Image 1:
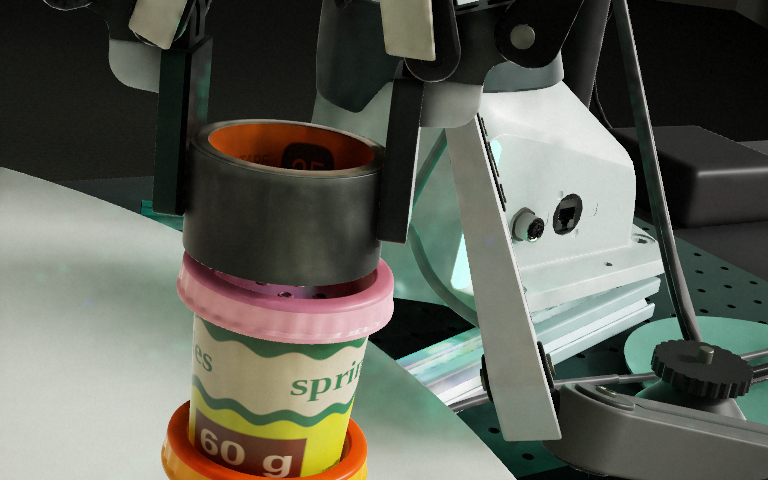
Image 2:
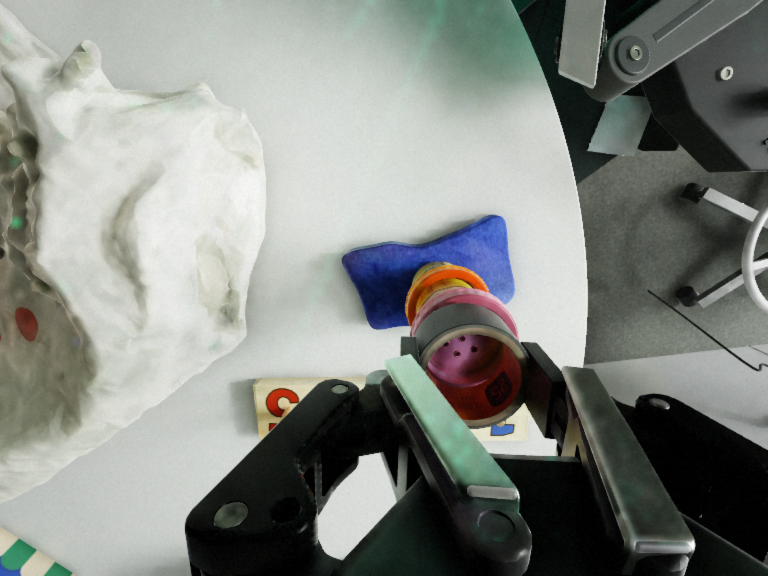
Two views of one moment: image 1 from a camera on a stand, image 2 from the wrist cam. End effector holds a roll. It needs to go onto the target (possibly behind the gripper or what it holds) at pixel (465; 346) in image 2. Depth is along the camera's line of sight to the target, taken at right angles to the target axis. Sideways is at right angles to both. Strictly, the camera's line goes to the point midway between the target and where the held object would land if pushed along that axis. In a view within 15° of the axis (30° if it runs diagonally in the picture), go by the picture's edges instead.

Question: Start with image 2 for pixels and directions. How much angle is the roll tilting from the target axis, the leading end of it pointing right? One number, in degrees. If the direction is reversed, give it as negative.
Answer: 1

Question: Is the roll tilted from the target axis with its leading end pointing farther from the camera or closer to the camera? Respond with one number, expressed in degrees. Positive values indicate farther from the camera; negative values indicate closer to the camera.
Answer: 1
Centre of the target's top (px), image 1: (289, 259)
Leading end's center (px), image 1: (281, 249)
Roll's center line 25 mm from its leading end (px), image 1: (291, 146)
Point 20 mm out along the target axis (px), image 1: (299, 179)
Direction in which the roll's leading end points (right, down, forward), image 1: [-0.12, 0.93, 0.34]
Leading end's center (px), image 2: (462, 350)
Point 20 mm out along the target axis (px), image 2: (475, 366)
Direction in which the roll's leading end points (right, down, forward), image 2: [0.03, -0.26, 0.96]
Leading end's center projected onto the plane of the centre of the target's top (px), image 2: (461, 348)
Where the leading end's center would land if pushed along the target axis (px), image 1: (280, 260)
